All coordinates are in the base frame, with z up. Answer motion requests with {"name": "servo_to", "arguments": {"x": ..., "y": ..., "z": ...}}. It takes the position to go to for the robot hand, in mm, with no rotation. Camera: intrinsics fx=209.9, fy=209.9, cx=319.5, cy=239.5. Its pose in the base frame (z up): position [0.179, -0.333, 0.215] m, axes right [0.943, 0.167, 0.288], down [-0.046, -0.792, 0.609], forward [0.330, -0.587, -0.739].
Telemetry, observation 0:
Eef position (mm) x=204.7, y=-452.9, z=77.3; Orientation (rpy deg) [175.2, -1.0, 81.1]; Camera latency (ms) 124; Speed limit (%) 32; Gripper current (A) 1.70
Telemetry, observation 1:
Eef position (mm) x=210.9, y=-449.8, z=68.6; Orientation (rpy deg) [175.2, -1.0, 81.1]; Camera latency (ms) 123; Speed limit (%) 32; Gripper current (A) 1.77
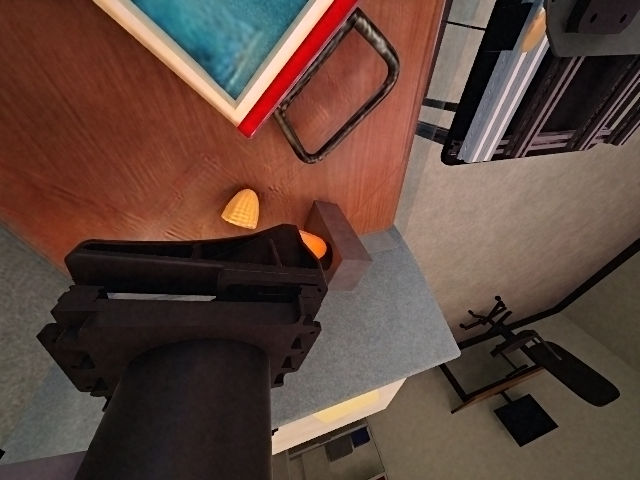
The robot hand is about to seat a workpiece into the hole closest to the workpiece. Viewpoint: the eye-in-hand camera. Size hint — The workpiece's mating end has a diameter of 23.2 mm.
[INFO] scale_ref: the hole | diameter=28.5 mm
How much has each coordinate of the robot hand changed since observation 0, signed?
x=6.2, y=3.1, z=-8.7

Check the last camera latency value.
123 ms
